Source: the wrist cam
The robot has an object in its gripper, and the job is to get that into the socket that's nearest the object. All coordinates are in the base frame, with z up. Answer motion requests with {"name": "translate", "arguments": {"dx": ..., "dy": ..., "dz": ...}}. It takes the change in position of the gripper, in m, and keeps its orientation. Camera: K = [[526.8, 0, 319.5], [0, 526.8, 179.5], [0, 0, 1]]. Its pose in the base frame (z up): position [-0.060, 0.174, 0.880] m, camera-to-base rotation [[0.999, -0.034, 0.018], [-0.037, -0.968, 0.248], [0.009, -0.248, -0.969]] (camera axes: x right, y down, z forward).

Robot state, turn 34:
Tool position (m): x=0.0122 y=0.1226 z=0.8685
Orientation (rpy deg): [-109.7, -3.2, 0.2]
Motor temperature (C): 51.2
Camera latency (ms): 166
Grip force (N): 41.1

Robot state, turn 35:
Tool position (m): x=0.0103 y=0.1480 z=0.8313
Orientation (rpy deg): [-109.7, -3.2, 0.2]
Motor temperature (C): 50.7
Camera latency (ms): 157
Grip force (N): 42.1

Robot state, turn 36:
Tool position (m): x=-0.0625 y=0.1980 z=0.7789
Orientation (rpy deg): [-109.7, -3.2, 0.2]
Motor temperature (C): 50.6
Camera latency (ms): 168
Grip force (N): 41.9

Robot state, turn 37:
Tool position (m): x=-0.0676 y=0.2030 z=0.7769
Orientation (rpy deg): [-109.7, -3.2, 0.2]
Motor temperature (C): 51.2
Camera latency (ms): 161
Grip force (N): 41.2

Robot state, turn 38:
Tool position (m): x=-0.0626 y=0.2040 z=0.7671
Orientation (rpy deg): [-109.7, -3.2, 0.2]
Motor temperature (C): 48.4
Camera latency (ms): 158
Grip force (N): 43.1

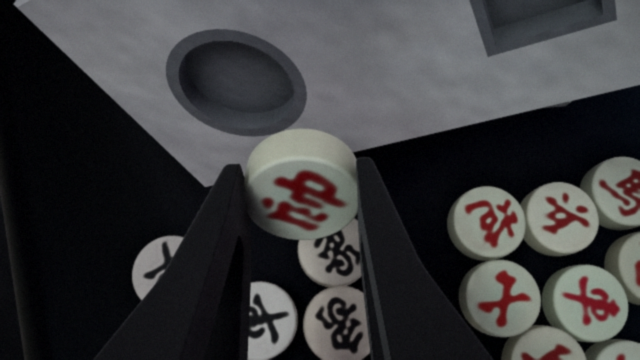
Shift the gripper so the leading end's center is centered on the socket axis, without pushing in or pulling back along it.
{"name": "translate", "arguments": {"dx": -0.0212, "dy": 0.0034, "dz": -0.0007}}
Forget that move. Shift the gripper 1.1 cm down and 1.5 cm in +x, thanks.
{"name": "translate", "arguments": {"dx": 0.0150, "dy": 0.0000, "dz": -0.0110}}
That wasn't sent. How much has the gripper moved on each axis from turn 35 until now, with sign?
x=-0.0729 y=0.0560 z=-0.0642
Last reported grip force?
43.1 N
